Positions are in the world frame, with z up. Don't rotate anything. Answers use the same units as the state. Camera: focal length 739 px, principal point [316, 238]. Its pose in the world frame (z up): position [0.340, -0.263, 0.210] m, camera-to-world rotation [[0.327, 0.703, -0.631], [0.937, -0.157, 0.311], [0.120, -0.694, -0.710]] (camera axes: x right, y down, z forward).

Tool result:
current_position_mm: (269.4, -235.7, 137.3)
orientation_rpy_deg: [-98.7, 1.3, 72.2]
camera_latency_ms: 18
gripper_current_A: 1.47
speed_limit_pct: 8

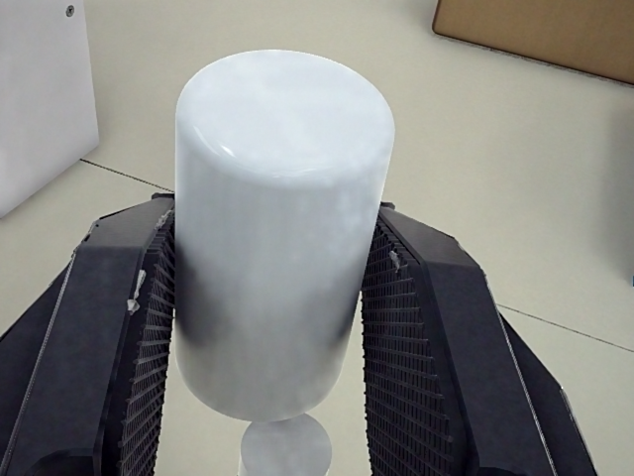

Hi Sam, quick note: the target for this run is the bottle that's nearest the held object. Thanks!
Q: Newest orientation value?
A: [-98.7, 1.3, 72.2]
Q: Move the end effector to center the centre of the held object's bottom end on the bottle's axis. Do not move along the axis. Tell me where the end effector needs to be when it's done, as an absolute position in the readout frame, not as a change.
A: (276.1, -232.1, 137.3)
